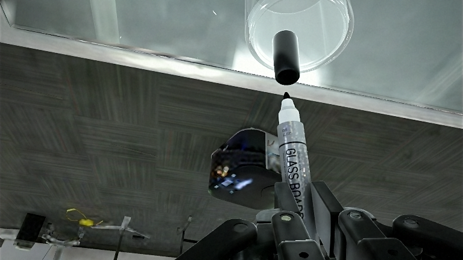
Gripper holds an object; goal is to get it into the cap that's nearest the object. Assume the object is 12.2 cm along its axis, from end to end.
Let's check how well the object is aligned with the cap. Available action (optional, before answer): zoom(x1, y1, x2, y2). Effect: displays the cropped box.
zoom(230, 40, 330, 140)
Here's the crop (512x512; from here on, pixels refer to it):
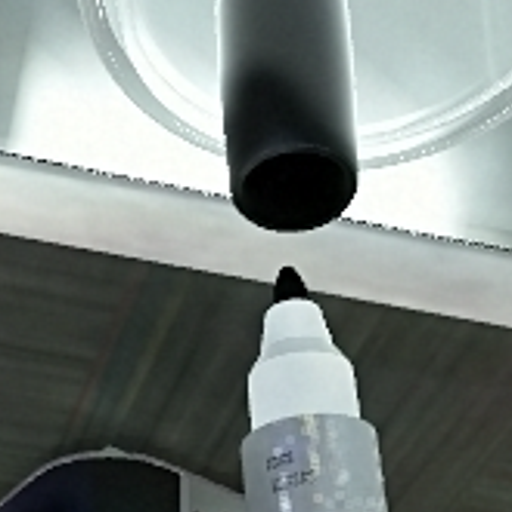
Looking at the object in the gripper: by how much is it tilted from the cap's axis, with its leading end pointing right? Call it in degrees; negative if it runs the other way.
-2
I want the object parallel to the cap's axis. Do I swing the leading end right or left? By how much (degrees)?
2° right
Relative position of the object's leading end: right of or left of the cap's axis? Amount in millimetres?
1.6 mm left
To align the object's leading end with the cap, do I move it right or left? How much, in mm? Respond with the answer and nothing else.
1.6 mm right
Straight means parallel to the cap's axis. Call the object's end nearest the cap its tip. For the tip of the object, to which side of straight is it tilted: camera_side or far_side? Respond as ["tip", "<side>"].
["tip", "camera_side"]
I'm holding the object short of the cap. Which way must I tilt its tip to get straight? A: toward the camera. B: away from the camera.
B
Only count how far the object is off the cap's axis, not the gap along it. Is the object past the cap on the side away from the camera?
Yes
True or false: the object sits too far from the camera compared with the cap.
True
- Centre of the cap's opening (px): (294, 190)
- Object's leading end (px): (287, 268)
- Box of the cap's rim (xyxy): [240, 151, 348, 227]
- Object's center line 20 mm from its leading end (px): (304, 411)
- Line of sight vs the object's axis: 59°
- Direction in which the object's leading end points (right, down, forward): [-0.03, -0.91, 0.42]
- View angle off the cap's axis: 45°
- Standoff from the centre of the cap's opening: 11.7 mm
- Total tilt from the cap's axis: 12°
